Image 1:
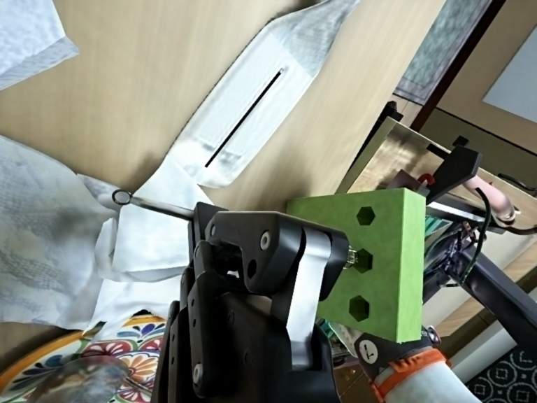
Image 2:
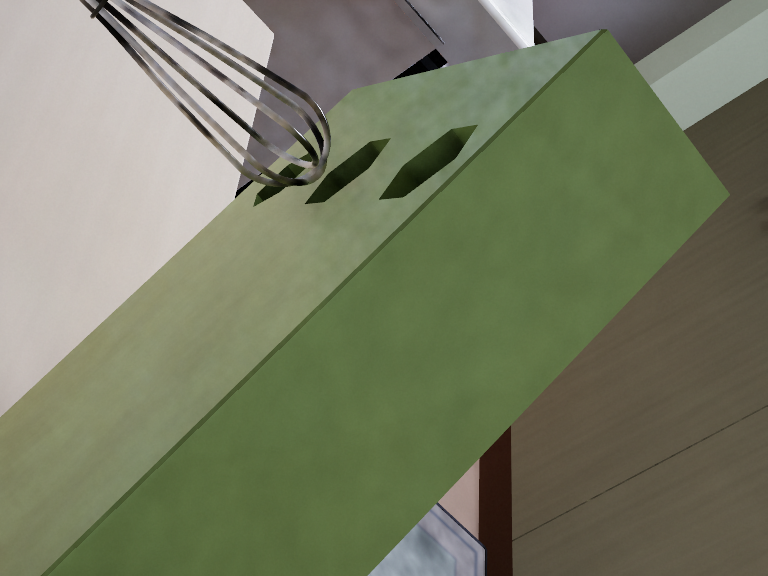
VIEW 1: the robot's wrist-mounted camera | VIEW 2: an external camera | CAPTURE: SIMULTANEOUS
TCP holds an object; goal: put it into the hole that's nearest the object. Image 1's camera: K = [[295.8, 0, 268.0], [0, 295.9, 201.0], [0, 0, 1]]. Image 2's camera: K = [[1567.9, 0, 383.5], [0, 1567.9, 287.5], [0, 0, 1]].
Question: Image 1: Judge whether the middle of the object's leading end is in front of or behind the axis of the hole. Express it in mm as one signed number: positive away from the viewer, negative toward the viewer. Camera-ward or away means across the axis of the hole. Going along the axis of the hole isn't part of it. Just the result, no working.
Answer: 3.5
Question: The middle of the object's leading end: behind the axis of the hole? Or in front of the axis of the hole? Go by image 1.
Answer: Behind
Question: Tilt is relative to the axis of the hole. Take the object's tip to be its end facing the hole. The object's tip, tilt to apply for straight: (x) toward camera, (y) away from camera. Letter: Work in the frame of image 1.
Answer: y
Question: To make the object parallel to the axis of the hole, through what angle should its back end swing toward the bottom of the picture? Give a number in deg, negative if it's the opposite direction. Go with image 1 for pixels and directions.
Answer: 4
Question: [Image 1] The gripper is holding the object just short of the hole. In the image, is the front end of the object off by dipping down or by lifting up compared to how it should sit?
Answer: down
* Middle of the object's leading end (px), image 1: (356, 259)
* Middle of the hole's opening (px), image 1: (362, 260)
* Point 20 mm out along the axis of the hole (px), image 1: (346, 258)
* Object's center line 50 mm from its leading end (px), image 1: (305, 245)
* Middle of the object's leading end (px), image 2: (323, 173)
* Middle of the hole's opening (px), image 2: (347, 171)
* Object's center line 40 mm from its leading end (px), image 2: (144, 28)
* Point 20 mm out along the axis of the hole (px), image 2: (276, 84)
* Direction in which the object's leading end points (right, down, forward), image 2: [0.76, 0.60, 0.24]
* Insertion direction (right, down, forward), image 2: [0.62, 0.73, 0.28]
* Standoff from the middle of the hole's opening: 2.6 mm
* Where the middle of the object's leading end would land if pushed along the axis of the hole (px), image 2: (332, 184)
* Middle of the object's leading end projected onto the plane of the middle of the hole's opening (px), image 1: (358, 259)
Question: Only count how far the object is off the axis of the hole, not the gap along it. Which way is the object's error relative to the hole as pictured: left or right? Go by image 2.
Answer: Left
